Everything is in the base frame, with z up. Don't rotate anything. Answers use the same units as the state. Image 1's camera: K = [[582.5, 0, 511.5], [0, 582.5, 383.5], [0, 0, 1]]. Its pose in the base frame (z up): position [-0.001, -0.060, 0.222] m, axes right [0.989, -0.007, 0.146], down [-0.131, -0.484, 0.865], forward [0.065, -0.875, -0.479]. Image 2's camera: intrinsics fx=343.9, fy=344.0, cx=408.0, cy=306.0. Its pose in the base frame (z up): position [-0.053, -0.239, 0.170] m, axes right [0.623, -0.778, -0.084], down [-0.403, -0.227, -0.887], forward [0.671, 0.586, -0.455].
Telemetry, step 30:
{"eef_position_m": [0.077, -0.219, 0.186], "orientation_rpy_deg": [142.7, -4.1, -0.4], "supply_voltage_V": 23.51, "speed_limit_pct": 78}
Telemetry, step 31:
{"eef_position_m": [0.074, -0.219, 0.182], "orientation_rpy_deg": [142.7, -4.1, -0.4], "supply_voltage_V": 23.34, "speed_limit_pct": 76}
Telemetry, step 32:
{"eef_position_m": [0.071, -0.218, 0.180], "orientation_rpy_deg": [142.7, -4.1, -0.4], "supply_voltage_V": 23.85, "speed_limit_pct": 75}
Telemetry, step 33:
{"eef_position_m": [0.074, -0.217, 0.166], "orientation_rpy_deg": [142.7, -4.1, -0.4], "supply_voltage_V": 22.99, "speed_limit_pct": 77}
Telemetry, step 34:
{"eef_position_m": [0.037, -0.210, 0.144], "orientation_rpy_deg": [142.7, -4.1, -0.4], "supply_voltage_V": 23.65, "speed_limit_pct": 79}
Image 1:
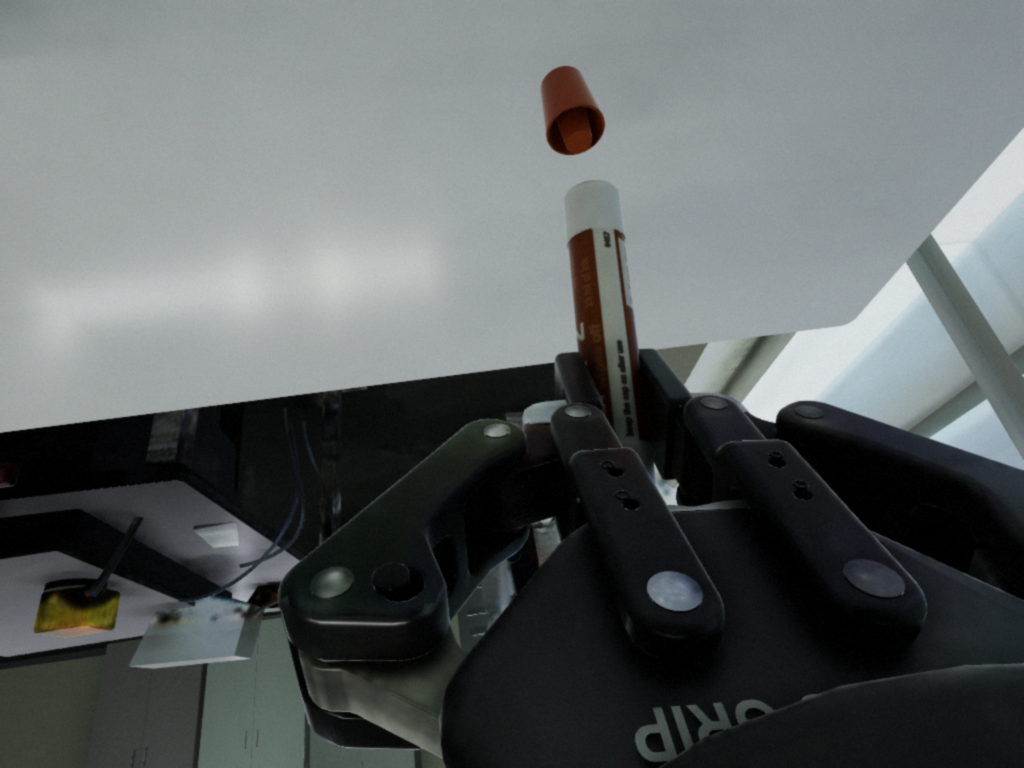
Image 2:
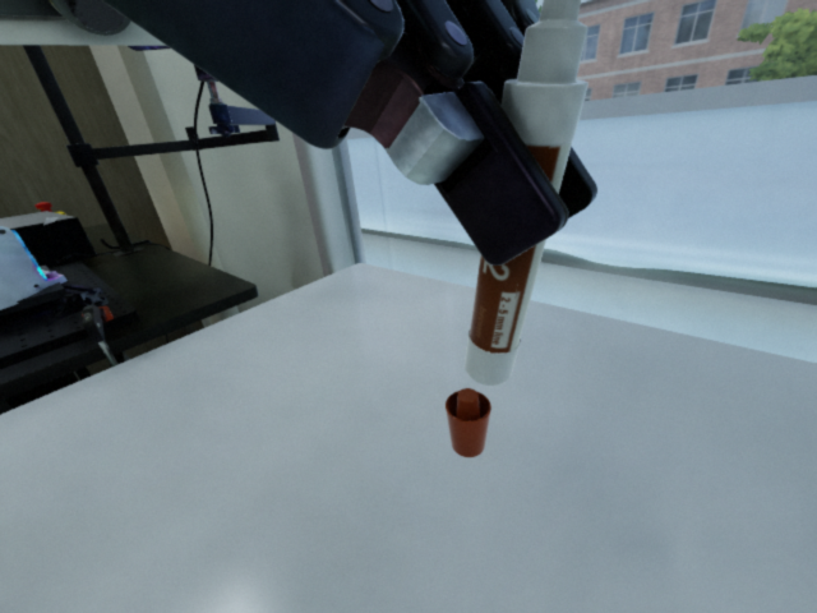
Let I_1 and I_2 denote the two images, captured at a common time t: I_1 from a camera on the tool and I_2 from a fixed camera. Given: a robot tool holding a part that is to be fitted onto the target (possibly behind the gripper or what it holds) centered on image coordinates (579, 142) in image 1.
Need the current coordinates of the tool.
[0.037, -0.210, 0.144]

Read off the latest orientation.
[142.7, -4.1, -0.4]

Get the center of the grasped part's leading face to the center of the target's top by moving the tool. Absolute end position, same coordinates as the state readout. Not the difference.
[0.036, -0.202, 0.128]

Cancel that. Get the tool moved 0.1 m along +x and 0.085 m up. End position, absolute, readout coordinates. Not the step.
[0.137, -0.210, 0.229]
